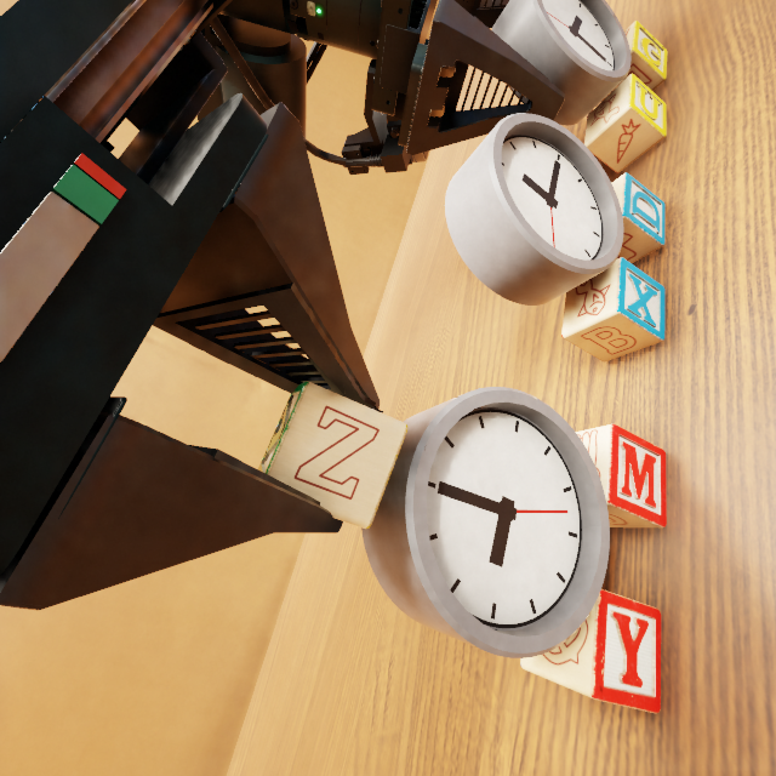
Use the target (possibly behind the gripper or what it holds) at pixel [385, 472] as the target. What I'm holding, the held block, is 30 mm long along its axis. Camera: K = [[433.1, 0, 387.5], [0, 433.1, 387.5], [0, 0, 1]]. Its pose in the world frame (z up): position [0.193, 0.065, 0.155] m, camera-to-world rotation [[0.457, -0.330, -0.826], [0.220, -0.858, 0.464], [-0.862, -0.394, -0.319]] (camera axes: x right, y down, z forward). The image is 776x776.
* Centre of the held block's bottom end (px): (375, 469)
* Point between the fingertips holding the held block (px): (343, 461)
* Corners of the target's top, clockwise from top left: (371, 452), (419, 436), (404, 499), (357, 503)
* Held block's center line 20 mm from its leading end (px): (311, 445)
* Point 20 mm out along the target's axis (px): (324, 449)
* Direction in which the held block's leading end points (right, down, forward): [0.88, 0.40, 0.27]
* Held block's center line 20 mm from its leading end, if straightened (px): (312, 445)
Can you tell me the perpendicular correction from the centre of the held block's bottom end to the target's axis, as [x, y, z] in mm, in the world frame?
[-0.4, 0.4, 0.0]
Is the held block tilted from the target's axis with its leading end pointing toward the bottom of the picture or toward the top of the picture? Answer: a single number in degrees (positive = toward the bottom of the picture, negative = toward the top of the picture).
0
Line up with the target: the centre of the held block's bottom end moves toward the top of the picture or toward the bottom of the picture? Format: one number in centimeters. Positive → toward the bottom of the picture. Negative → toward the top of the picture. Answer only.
-0.02
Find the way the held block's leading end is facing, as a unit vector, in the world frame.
[0.05, -0.02, -1.00]
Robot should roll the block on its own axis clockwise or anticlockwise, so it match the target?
anticlockwise
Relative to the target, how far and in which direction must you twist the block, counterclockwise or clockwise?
Twist it 15° counterclockwise.
